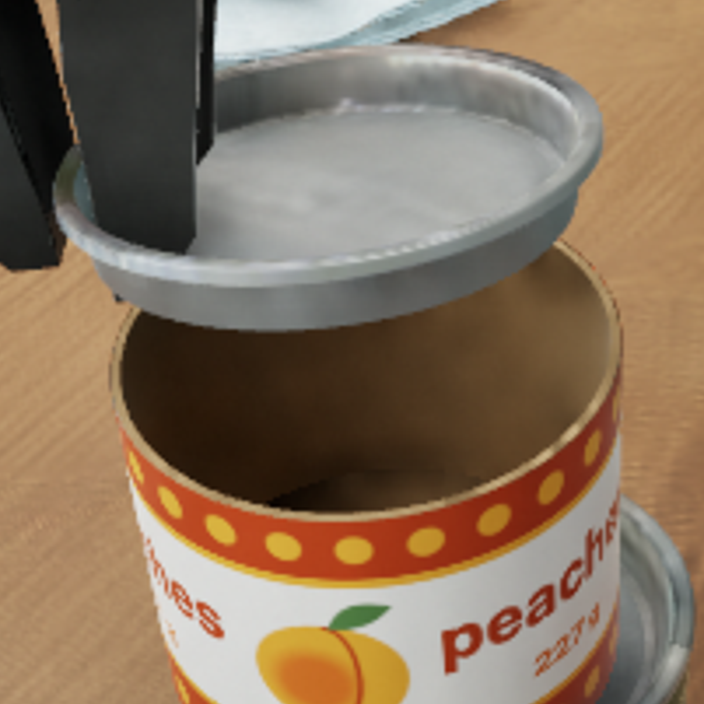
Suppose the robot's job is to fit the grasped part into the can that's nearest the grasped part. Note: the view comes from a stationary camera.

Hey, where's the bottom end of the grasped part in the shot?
(330, 214)
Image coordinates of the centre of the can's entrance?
(360, 345)
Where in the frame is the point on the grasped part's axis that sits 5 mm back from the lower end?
(325, 176)
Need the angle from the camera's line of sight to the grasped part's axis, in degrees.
66°
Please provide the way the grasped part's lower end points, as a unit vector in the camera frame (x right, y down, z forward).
[0.15, 0.83, 0.53]
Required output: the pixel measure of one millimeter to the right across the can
7.8
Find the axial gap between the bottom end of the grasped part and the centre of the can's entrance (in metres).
0.018 m
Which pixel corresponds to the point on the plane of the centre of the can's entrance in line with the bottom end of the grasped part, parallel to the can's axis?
(343, 331)
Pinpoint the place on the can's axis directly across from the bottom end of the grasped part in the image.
(348, 227)
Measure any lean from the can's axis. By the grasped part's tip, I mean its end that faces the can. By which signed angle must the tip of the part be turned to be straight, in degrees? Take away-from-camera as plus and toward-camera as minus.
+11°
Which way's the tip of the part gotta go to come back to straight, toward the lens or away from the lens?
Away
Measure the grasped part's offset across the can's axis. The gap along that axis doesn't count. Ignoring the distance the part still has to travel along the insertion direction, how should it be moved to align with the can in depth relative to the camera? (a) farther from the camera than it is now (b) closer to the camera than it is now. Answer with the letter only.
b
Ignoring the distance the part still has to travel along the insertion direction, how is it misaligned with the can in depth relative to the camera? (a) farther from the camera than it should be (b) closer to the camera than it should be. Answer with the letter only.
a
